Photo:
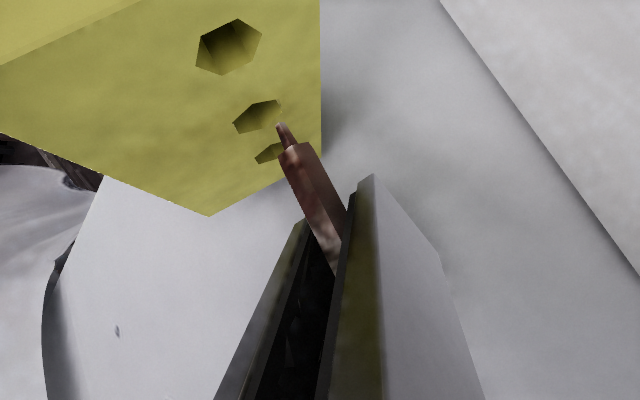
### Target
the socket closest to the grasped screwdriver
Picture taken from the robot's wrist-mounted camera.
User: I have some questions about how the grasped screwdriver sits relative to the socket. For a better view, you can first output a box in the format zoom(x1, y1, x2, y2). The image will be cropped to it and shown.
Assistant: zoom(170, 60, 350, 240)
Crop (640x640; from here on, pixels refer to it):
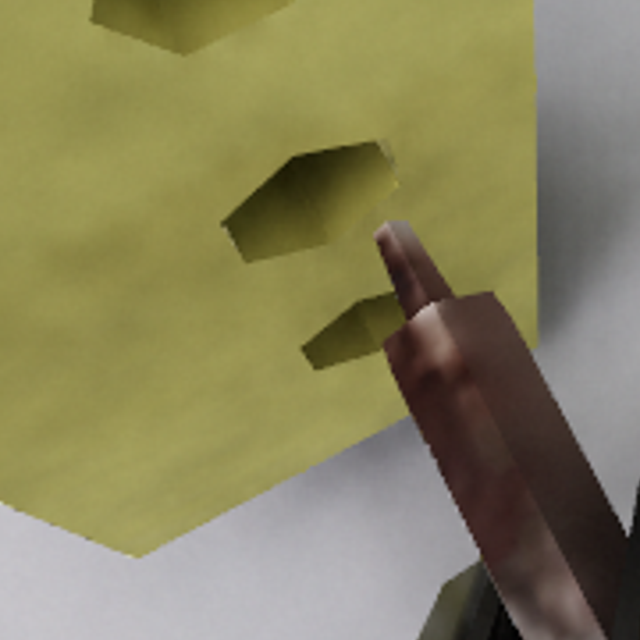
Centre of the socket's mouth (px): (314, 203)
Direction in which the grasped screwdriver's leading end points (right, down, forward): [-0.44, -0.86, 0.25]
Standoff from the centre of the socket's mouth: 2 mm
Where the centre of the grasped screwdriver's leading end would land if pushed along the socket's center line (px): (375, 204)
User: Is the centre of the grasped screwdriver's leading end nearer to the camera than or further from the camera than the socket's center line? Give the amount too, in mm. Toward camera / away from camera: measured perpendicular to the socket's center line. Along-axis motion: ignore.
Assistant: Further, 4 mm
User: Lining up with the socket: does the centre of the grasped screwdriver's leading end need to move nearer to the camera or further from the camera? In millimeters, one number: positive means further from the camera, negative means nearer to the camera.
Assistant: -4
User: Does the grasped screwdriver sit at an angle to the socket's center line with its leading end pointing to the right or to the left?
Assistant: Right
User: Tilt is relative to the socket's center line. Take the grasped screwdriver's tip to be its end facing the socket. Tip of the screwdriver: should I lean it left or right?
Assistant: Left.
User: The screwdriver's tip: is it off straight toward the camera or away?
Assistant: Away, by 4.9°.
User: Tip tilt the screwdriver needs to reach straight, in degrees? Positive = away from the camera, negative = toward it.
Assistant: -4.9°
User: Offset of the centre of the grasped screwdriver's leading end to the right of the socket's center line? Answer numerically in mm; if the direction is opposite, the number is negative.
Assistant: 3
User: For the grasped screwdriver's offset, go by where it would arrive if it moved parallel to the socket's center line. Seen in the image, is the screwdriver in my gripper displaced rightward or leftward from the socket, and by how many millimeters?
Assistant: Rightward, 3 mm
